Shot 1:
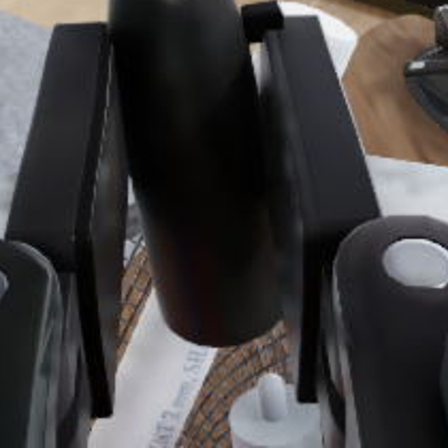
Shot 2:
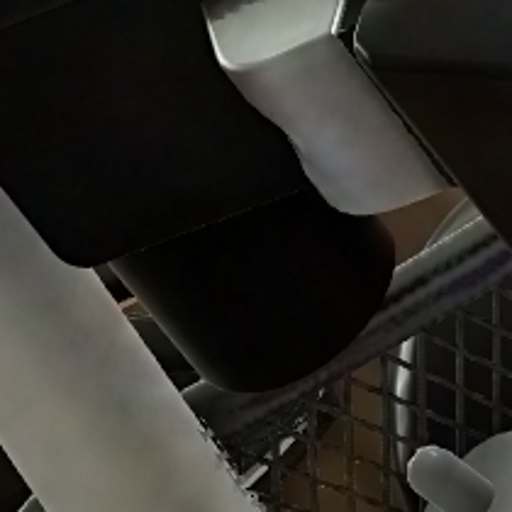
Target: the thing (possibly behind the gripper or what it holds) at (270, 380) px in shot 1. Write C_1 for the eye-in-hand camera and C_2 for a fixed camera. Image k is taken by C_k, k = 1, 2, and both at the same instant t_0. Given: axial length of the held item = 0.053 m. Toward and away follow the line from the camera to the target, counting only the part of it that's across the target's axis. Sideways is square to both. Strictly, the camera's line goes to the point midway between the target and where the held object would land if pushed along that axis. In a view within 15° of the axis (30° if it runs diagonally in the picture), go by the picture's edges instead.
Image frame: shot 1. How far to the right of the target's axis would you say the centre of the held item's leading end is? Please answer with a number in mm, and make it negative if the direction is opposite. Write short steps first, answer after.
Bottom at (225, 293), target at (270, 380)
Gap along the axis ≈ 23.5 mm
Pushed straight on, it lands at (233, 389)
Its miss has a component of 38.1 px to the left
Scale that way ≈ 6.51 px/mm
Offset = 38.1 / 6.51 = 5.9 mm
Answer: -5.9
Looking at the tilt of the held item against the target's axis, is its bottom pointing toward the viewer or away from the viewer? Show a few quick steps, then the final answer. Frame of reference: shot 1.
Bottom at (225, 293)
30 mm back along its center line: (192, 118)
If it were straight, that would be at (213, 130)
The difference has a component of 14.3 px away from the viewer
At about 5.73 px/mm, that's 14.3 / 5.73 = 2.5 mm
Its top leans asin(2.5 / 30) = 5° that way, so its bottom points toward the viewer
Answer: toward
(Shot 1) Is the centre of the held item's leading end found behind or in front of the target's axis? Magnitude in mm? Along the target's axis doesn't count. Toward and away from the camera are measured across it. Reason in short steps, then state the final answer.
Shot 1: bottom at (225, 293), target at (270, 380)
Shot 2: bottom at (294, 300), target at (422, 456)
Let g be the gap along the axis, d the offset away from shot 1's camera, and s the offset to the right in shot 1
s ≈ -5.9 mm
In shot 1 it looks 11.3 mm out along the axis: 0.53 g + 0.85 d + 0.03 s = 11.3
In shot 2 it looks 15.5 mm out along the axis: 0.8 g + 0.31 d + 0.51 s = 15.5
Solving: g = 23.6 mm, d = -1.2 mm
Answer: in front, 1.2 mm
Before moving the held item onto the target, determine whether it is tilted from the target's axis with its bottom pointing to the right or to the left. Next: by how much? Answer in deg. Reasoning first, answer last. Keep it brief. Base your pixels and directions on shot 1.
Bottom at (225, 293)
30 mm back along its center line: (192, 118)
If it were straight, that would be at (213, 130)
The difference has a component of 20.8 px to the left
At about 8.55 px/mm, that's 20.8 / 8.55 = 2.4 mm
Its top leans asin(2.4 / 30) = 5° that way, so its bottom points to the right
Answer: right, 5°
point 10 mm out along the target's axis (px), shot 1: (269, 341)
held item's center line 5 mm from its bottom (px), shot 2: (260, 259)
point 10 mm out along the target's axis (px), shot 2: (369, 370)
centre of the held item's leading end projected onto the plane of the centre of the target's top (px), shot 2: (423, 505)
